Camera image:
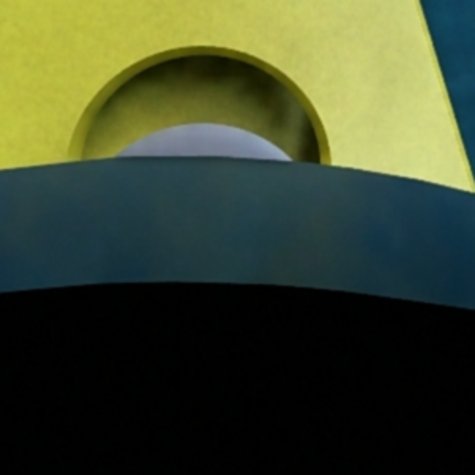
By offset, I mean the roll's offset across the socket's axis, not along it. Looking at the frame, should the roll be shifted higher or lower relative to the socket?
Higher

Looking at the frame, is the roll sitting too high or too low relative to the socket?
Too low

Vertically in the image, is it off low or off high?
Low
